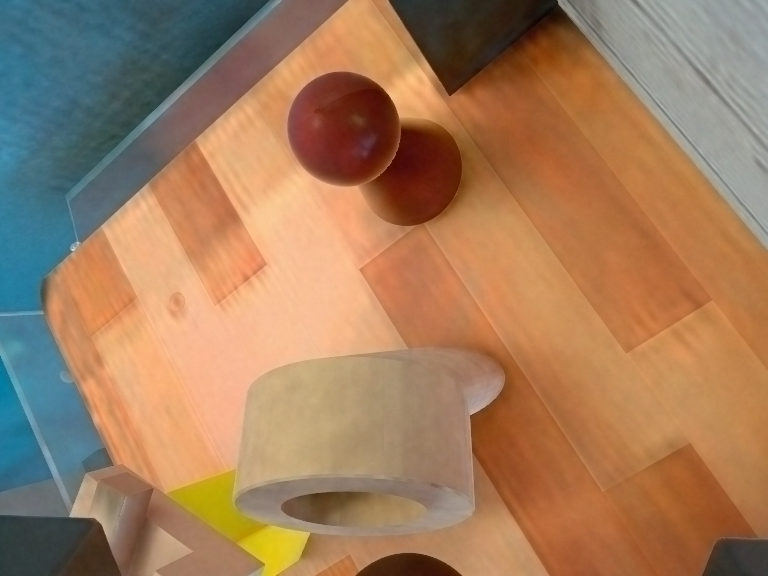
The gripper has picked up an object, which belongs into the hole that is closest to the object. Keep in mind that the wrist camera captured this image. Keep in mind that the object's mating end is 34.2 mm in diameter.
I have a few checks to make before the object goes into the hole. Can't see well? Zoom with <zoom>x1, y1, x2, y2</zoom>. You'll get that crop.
<zoom>280, 156, 700, 576</zoom>
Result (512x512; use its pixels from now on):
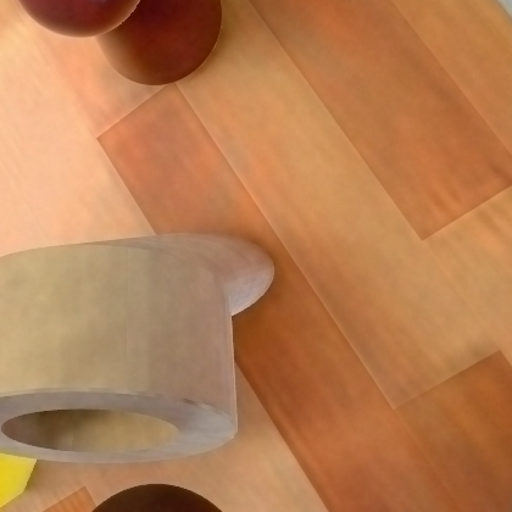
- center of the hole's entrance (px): (90, 432)
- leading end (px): (164, 485)
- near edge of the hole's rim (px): (86, 408)
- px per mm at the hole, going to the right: 4.8
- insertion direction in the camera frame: [0.02, -0.85, 0.53]
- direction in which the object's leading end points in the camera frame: [0.10, -0.84, 0.54]
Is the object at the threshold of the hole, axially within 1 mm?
no
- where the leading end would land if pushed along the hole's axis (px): (164, 427)
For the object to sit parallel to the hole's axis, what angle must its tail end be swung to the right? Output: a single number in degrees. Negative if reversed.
5
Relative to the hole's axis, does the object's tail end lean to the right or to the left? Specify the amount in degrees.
5° left
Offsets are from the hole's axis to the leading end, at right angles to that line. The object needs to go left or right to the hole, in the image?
Left
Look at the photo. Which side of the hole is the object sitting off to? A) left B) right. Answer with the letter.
B
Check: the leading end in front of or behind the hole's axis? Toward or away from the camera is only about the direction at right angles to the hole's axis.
in front
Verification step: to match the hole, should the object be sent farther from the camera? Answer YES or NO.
YES
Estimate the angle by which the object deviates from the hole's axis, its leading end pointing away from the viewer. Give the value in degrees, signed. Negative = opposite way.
1
